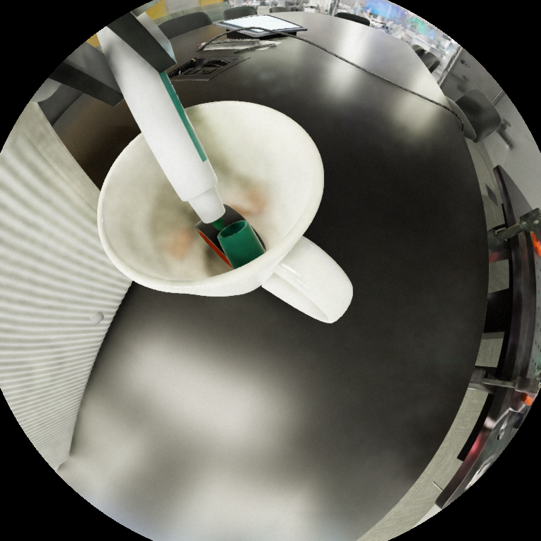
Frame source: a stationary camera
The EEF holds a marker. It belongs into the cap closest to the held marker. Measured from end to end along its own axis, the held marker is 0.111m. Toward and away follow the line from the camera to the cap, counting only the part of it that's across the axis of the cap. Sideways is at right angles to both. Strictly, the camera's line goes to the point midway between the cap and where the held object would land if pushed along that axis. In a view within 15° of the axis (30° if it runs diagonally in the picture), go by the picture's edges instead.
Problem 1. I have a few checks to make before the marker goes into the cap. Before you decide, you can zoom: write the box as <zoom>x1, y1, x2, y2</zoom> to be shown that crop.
<zoom>150, 150, 300, 300</zoom>
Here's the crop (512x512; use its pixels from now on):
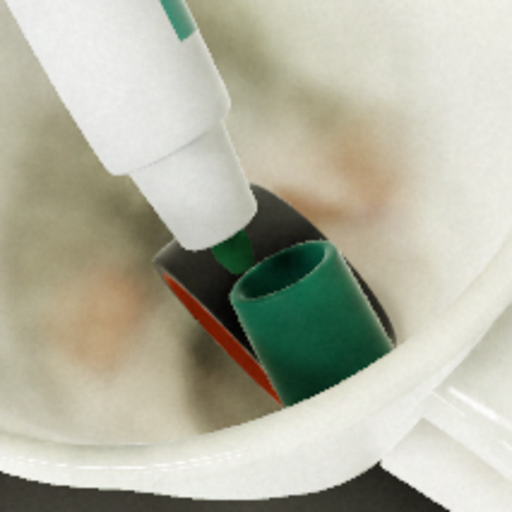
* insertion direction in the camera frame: [0.33, 0.75, 0.58]
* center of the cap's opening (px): [281, 269]
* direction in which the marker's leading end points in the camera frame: [0.32, 0.67, 0.67]
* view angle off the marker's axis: 65°
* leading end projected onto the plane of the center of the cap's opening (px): [255, 289]
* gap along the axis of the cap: 4 mm
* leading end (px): [244, 268]
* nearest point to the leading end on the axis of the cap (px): [271, 248]
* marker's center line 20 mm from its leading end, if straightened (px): [178, 136]
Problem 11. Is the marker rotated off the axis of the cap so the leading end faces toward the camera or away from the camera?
away
